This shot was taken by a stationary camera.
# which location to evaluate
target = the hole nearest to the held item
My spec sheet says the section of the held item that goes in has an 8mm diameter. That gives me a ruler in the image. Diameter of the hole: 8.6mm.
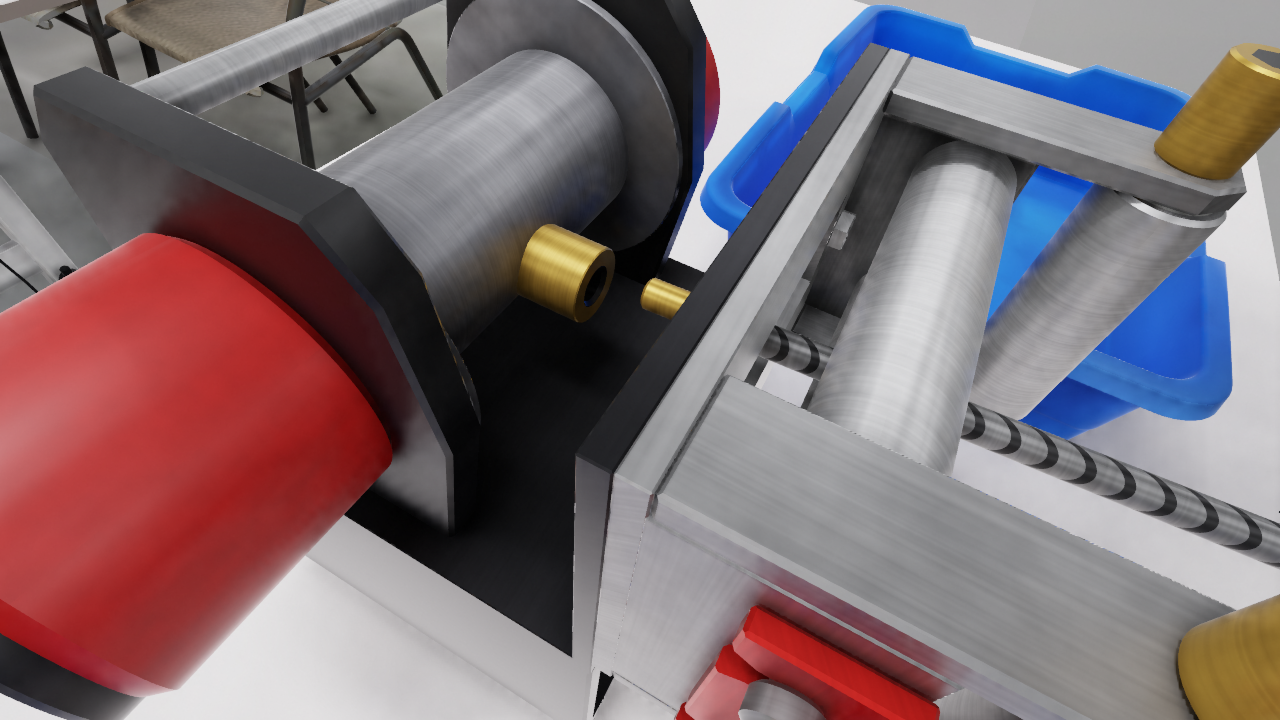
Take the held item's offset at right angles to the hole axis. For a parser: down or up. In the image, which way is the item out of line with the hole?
up
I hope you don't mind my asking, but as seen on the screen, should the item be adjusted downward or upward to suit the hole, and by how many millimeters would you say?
Downward, 4 mm
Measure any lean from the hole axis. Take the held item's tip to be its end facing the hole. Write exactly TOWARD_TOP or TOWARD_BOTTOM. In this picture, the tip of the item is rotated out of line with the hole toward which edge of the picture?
TOWARD_BOTTOM
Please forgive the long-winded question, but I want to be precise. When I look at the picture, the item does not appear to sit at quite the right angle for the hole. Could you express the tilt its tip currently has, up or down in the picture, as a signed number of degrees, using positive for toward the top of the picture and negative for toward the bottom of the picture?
-2°
